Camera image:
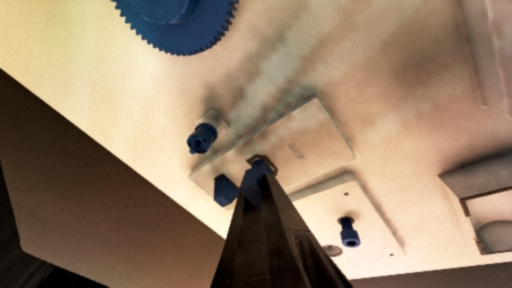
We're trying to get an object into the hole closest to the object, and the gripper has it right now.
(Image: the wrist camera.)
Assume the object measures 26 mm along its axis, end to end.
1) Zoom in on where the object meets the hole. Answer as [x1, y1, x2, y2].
[220, 120, 320, 220]
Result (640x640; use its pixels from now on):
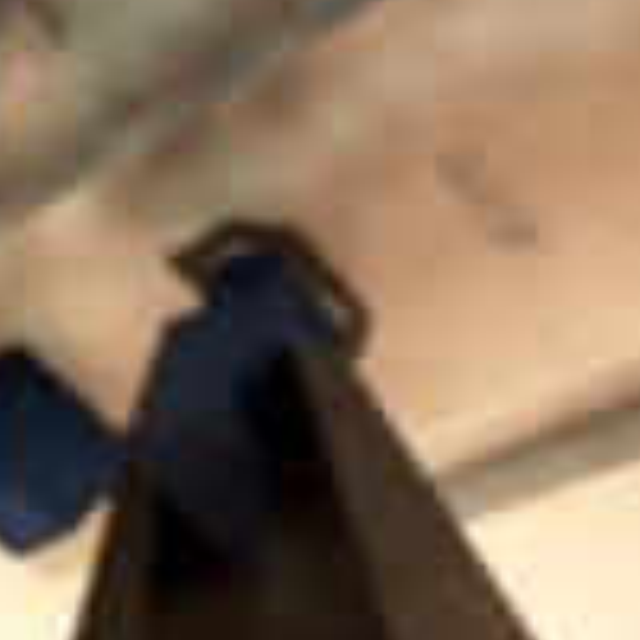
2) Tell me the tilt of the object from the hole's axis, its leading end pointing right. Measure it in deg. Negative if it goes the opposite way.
2
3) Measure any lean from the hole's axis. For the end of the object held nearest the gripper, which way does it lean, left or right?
left
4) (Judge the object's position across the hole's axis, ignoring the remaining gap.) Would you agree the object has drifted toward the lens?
Yes
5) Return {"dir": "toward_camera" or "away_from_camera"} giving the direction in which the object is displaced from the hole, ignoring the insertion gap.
{"dir": "toward_camera"}
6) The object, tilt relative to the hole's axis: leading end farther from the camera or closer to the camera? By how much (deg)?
1 deg closer
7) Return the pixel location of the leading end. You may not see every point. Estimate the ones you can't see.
[286, 306]
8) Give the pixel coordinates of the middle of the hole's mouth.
[280, 301]
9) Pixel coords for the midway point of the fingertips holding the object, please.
[241, 391]
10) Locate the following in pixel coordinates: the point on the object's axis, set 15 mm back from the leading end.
[260, 408]
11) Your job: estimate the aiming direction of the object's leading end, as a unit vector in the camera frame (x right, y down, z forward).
[0.21, -0.56, 0.80]
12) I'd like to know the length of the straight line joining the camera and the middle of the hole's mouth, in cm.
13.3 cm
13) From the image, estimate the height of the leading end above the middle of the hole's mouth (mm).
3.3
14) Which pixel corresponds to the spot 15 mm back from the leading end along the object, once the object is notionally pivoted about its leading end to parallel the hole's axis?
[267, 407]
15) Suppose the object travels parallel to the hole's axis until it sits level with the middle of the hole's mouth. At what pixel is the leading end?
[290, 286]
